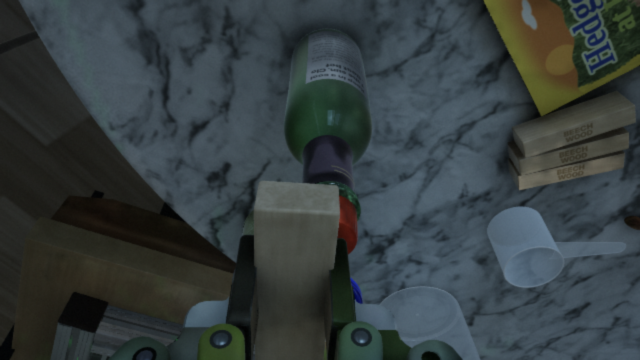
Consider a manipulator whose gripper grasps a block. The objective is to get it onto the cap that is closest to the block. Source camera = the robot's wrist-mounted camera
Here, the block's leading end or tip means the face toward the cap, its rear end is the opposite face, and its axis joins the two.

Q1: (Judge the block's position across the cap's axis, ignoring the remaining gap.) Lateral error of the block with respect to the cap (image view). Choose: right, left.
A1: Left
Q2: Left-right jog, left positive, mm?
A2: -13.0 mm
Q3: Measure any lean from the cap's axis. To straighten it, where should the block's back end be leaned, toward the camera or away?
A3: It should be leaned away from the camera.
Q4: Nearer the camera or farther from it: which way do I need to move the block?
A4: Farther from it.
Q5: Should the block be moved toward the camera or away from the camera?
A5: away from the camera
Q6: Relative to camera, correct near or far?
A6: Far
